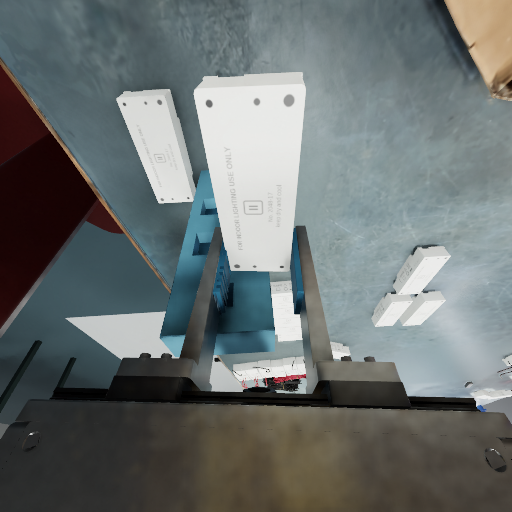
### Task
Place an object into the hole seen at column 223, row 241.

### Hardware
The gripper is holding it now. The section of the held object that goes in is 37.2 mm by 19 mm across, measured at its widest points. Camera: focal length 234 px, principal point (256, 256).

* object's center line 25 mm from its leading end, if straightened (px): (258, 230)
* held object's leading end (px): (259, 259)
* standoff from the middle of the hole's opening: 3.9 mm
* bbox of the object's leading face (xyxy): [229, 249, 289, 271]
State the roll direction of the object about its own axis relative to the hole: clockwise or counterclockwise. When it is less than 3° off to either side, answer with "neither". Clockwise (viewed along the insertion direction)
clockwise
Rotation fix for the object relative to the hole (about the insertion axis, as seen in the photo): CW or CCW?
CCW
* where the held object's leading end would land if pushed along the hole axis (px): (260, 263)
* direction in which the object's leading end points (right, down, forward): [0.05, 0.68, 0.73]
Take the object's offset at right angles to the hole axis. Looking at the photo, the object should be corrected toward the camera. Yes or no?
No
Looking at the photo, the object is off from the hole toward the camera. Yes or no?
Yes
